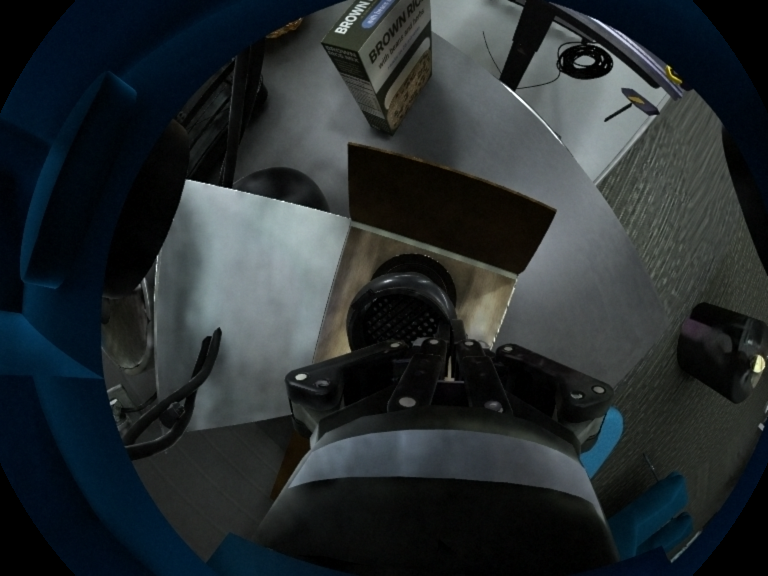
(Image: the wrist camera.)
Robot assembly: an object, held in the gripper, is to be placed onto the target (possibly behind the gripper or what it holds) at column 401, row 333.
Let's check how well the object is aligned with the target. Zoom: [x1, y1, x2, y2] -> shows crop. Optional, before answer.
[350, 220, 550, 420]
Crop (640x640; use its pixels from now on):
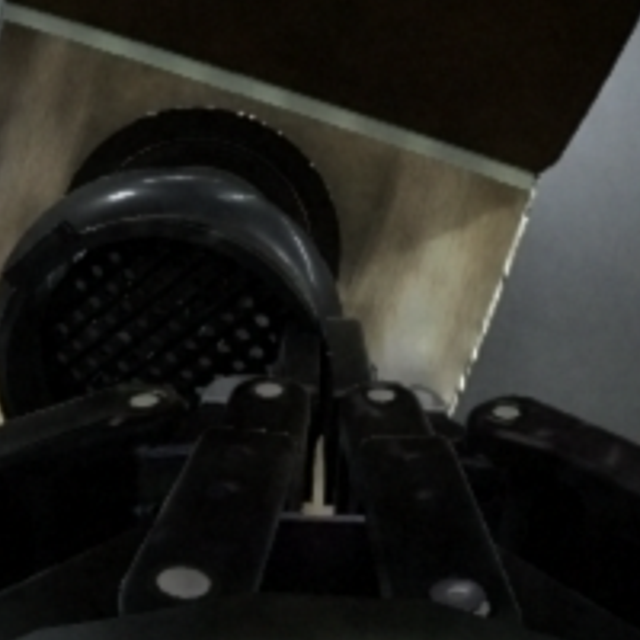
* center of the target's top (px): (164, 361)
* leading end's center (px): (175, 353)
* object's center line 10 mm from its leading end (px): (160, 373)
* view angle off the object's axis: 30 degrees
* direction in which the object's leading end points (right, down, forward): [0.35, -0.27, 0.90]
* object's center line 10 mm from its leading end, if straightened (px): (170, 368)
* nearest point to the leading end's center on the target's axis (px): (159, 378)
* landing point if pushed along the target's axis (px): (179, 337)
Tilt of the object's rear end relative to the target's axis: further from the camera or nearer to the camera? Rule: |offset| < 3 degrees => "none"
further
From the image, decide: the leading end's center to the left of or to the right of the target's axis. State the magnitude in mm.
right, 1.7 mm
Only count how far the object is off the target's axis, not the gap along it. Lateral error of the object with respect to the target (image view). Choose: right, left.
Right
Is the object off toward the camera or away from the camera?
toward the camera
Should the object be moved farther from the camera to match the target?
Yes
